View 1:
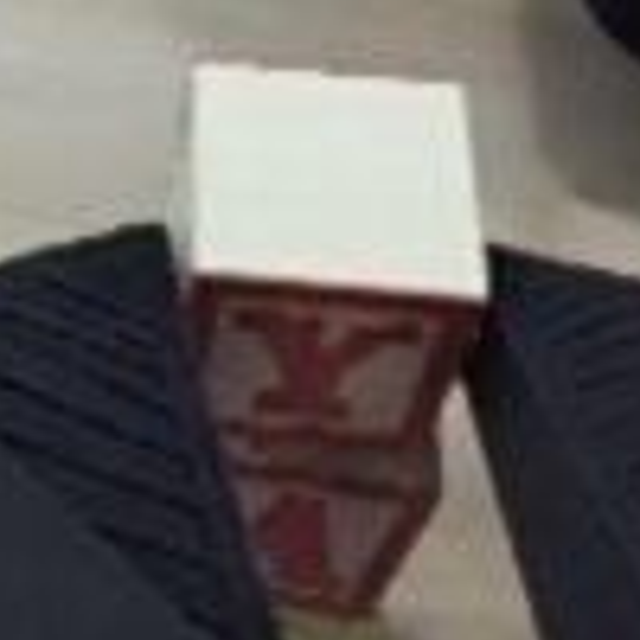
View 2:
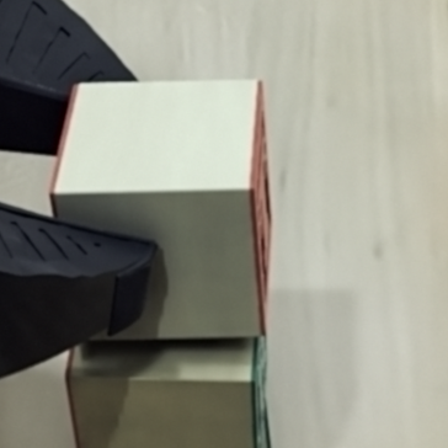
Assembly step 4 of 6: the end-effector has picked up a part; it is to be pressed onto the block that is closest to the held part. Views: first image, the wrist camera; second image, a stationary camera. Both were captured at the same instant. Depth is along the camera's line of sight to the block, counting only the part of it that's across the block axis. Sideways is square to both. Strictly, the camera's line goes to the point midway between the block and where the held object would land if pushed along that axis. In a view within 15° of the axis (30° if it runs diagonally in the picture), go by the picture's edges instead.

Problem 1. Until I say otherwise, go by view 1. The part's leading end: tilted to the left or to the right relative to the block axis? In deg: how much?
Right, 4.9°
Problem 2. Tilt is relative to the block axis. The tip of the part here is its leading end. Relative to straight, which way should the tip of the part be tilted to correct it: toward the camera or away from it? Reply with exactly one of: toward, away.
toward
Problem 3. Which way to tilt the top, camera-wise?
Away from the camera.
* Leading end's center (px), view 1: (286, 334)
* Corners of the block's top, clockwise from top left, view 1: (190, 244), (427, 286), (447, 496), (187, 451)
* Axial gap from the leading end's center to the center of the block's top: 3.1 mm
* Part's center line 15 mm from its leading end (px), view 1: (309, 255)
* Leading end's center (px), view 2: (177, 279)
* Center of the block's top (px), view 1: (313, 365)
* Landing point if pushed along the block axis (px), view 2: (178, 292)
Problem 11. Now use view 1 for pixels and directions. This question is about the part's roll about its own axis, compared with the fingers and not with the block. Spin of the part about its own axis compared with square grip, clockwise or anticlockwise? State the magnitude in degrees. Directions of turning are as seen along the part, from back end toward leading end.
Clockwise, 4.4°
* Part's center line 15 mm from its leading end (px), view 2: (168, 206)
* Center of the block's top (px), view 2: (168, 310)
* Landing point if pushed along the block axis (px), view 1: (279, 350)
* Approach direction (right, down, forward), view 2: [-0.01, 0.70, 0.72]
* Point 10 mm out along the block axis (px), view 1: (338, 312)
